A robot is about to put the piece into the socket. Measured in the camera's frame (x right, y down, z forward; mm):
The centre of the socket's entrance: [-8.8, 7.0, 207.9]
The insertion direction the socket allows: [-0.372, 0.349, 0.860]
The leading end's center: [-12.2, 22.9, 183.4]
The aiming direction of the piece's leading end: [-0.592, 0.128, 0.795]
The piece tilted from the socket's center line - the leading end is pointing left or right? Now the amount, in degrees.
15° left
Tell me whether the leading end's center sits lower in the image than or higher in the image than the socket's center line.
Lower
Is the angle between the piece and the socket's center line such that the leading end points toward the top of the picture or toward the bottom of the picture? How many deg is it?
10° up
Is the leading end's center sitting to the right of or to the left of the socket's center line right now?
Left
